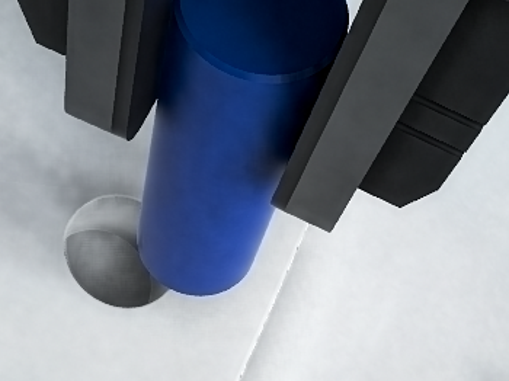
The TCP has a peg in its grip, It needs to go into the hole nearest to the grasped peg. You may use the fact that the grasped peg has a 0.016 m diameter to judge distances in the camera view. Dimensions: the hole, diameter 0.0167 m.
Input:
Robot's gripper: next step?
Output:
Tilt the peg's rear end 12.8° right and 3.8° down in the image, pivoting on its lower end. Shift the peg 0.007 m left and 0.003 m up in the image. Then guide it straight in.
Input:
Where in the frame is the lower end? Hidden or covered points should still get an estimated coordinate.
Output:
(196, 241)
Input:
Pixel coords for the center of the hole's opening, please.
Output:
(122, 250)
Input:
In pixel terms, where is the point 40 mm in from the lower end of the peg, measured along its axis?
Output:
(246, 63)
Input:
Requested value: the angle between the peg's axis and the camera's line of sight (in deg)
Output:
26.7°
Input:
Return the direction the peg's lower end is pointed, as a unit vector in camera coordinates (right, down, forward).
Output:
[-0.15, 0.37, 0.92]
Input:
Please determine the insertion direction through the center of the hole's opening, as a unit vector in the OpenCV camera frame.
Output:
[-0.36, 0.29, 0.89]
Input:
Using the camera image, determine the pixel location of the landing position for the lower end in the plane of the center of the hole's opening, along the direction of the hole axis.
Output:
(166, 273)
